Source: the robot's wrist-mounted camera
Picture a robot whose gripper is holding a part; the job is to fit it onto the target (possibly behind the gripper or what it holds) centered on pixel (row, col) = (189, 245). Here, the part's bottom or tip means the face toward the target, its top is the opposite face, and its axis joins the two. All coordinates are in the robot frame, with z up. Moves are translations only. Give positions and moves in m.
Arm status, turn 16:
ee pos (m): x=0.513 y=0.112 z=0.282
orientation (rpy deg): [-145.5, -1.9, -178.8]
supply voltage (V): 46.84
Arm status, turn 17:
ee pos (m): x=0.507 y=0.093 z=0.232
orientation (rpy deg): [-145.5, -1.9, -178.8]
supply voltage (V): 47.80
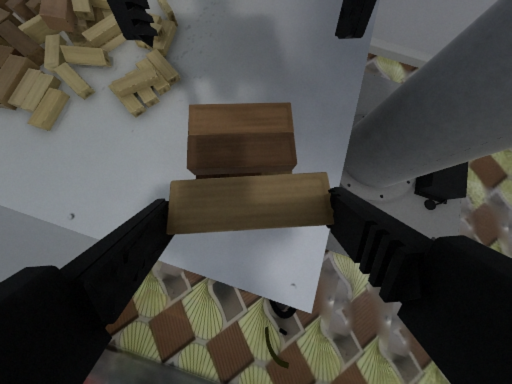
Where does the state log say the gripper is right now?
x=0.507 y=0.093 z=0.232
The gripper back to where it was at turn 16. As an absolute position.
x=0.513 y=0.112 z=0.282
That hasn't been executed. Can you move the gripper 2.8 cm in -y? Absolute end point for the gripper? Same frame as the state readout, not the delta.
x=0.507 y=0.065 z=0.232
